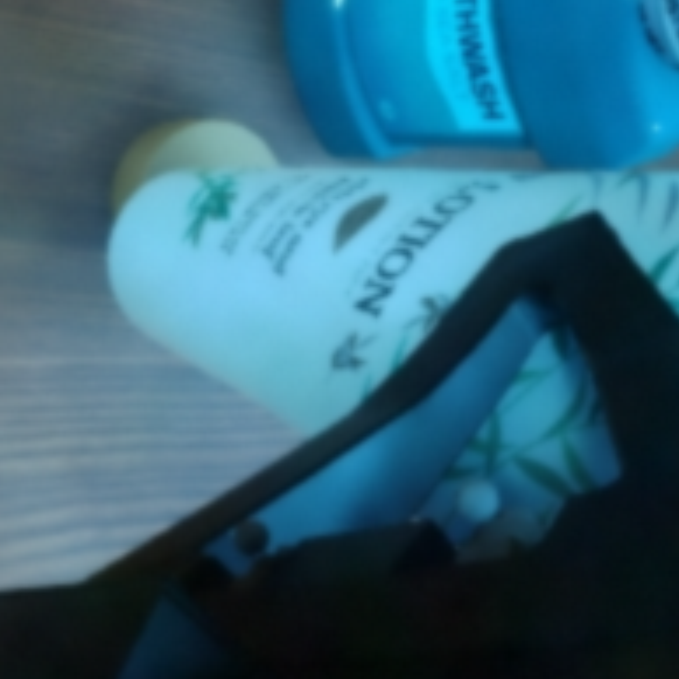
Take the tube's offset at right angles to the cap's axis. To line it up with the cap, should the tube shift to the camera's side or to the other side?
the other side
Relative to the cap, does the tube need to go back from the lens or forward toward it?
Back from the lens, 7.8 mm.
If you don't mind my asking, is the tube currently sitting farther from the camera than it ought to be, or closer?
closer
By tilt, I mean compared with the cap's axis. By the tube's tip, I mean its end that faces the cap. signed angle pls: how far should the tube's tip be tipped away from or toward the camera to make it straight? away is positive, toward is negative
-4°
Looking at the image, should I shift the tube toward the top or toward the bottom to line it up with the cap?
Shift it toward the top of the image.
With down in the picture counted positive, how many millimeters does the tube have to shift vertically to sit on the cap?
-16.3 mm
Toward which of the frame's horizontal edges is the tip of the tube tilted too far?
Toward the bottom edge
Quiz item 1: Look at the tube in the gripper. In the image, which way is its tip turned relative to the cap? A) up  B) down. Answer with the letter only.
B
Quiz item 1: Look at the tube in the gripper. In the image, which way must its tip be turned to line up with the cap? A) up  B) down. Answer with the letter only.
A
